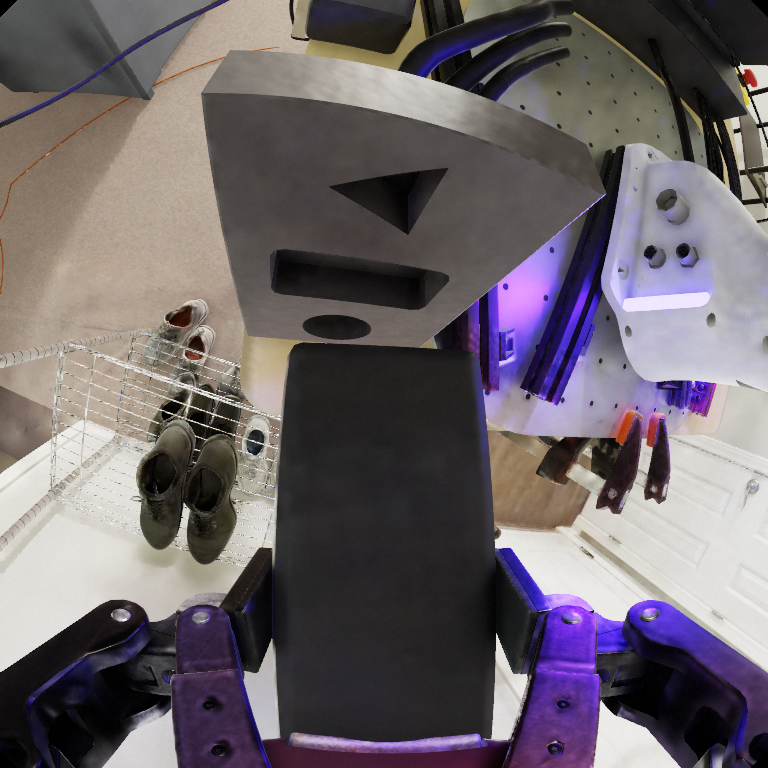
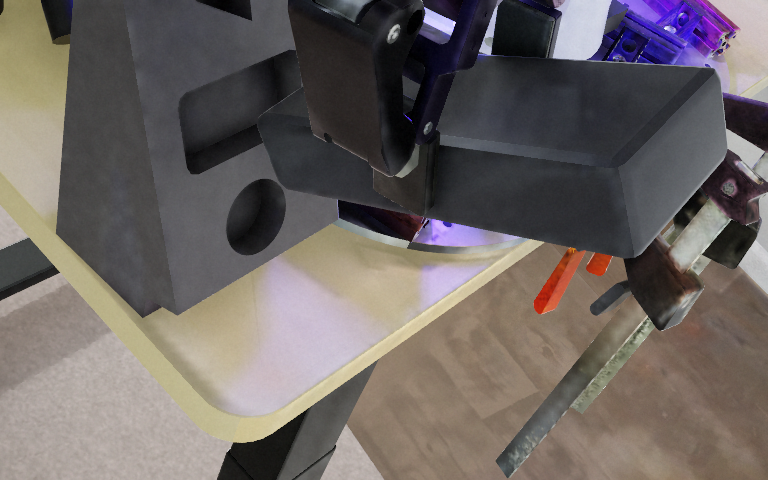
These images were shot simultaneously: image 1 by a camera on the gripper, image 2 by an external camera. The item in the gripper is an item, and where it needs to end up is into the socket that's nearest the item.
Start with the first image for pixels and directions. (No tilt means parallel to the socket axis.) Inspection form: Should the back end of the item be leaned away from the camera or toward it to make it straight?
The back end should be leaned 11° away from the camera.

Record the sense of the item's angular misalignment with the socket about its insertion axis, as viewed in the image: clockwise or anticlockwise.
anticlockwise

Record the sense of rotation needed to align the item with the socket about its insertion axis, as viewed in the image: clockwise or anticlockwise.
clockwise

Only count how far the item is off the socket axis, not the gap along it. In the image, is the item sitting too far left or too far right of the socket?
Right

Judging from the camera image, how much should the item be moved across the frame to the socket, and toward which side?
11.1 mm toward the left

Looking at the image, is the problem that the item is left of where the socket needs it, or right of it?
It's right of it.
